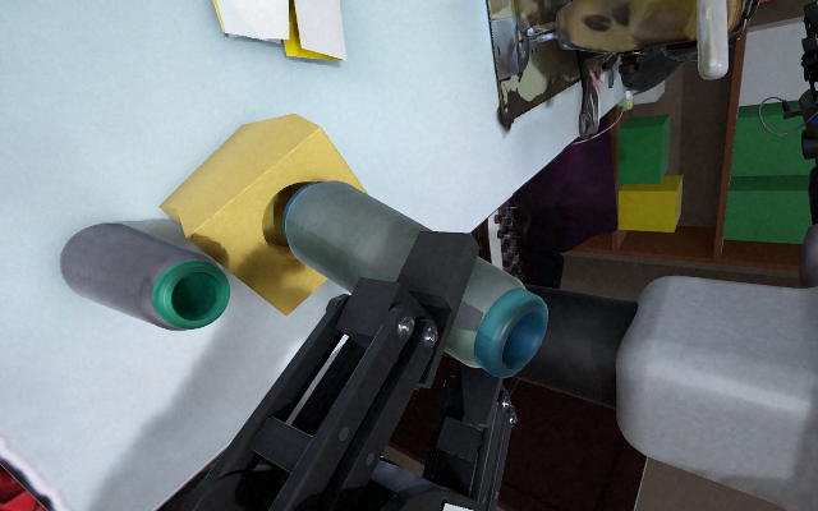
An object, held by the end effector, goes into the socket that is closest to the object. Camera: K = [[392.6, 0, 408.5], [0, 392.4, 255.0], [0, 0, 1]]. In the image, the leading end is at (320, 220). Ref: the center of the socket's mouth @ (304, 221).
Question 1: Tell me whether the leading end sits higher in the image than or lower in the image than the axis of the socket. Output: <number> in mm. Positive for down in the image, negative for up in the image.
-11
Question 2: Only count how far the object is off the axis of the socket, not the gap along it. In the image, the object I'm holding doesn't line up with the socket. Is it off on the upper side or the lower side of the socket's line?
upper
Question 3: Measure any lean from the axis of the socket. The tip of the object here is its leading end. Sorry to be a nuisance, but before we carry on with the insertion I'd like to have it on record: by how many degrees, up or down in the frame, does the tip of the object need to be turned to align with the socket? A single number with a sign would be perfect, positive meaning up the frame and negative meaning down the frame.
+4°
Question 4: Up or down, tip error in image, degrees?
Down 4°
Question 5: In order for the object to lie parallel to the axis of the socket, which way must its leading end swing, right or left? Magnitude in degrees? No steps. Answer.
Right, 6°
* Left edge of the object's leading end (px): (283, 230)
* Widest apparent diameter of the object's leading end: 78 px
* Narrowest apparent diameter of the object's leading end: 68 px
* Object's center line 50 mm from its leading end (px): (387, 259)
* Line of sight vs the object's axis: 32°
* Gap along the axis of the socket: 25 mm
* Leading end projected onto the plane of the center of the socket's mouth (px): (301, 201)
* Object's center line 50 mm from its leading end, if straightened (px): (374, 272)
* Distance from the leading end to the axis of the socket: 11 mm
